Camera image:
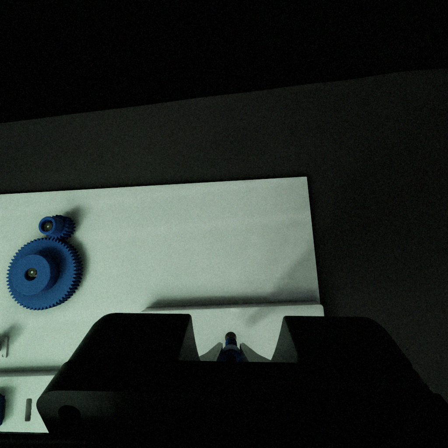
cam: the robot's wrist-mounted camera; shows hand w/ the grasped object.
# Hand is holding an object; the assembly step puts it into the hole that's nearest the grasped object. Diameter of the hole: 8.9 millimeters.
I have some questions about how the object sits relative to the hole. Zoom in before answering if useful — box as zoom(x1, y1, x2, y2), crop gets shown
zoom(180, 290, 280, 390)
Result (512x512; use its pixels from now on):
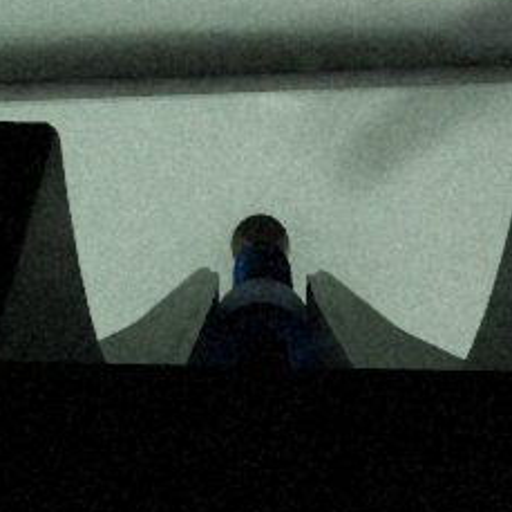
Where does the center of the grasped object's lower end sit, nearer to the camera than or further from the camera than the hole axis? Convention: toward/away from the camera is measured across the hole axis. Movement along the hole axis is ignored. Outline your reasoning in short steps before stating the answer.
Leading end at (262, 271), hole at (260, 245)
Gap along the axis ≈ 17.6 mm
Pushed straight in, it lands at (263, 231)
Its miss has a component of 14.5 px nearer to the camera
Scale that way ≈ 6.85 px/mm
Offset = 14.5 / 6.85 = 2.1 mm
Answer: Nearer
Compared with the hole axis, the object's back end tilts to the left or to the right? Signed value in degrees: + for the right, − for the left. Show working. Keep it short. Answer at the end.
Leading end at (262, 271)
20 mm back along its center line: (261, 329)
If it were straight, that would be at (260, 329)
The difference has a component of 0.9 px to the right
At about 8.06 px/mm, that's 0.9 / 8.06 = 0.1 mm
Its back end leans asin(0.1 / 20) = 0° that way
Answer: 0
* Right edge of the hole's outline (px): (289, 247)
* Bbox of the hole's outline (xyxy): [231, 214, 289, 276]
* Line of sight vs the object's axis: 19 deg
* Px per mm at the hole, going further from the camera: 6.9
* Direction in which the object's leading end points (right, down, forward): [0.04, 0.15, 0.99]
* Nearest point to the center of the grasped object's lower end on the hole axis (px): (259, 287)
